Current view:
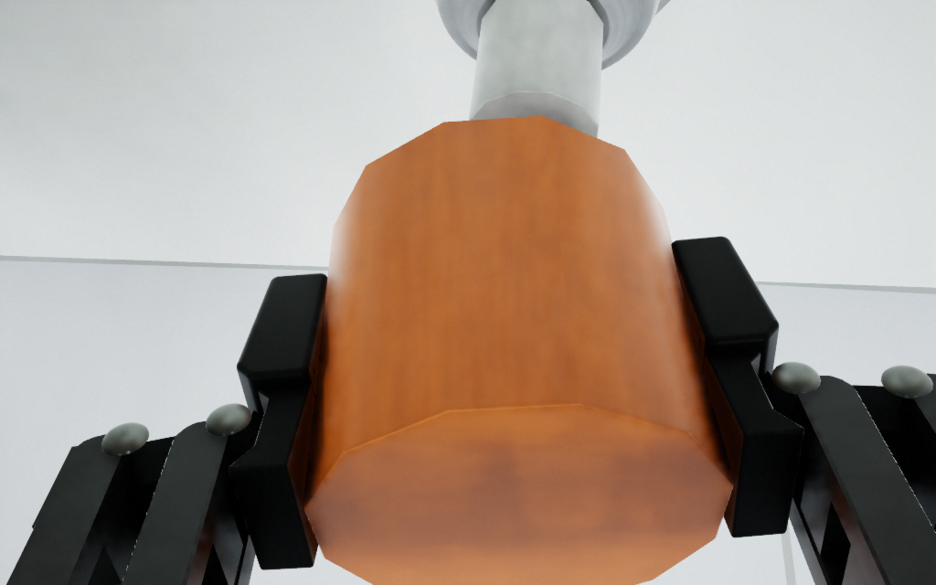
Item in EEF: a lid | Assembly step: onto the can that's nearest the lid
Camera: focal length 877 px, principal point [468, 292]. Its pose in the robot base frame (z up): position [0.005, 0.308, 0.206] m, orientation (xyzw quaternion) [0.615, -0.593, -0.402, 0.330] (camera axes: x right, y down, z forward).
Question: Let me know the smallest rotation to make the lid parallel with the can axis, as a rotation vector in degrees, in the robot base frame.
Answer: [-8, -14, 0]

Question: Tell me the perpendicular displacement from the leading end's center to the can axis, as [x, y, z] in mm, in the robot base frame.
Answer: [0.7, -3.3, 0.0]

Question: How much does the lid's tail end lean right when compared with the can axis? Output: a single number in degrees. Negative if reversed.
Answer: 7

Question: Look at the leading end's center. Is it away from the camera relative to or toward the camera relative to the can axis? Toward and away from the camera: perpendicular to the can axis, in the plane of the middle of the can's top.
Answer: Away

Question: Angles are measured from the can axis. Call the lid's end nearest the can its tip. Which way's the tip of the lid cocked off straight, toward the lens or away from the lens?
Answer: Away

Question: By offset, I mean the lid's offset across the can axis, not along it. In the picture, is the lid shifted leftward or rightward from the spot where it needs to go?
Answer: It's shifted leftward.

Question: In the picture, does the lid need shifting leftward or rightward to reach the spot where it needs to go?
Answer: It needs shifting rightward.

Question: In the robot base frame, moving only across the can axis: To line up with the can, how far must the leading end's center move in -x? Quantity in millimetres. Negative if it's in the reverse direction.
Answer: -0.7

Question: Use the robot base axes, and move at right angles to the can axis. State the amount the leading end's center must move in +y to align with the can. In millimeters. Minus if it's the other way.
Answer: -3.3

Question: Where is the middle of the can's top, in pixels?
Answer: [533, 135]

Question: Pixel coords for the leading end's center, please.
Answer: [498, 246]

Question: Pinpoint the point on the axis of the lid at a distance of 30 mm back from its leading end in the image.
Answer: [512, 441]

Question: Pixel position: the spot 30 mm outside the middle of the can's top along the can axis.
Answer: [516, 327]

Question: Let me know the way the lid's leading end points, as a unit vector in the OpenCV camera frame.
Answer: [-0.03, -0.75, 0.67]

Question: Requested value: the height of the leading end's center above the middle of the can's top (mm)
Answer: 18.1 mm

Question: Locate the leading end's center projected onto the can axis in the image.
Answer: [523, 245]

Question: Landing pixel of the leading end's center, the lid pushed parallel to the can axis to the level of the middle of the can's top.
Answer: [509, 137]

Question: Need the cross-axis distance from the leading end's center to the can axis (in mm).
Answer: 3.4 mm

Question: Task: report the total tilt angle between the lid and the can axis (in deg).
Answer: 16°
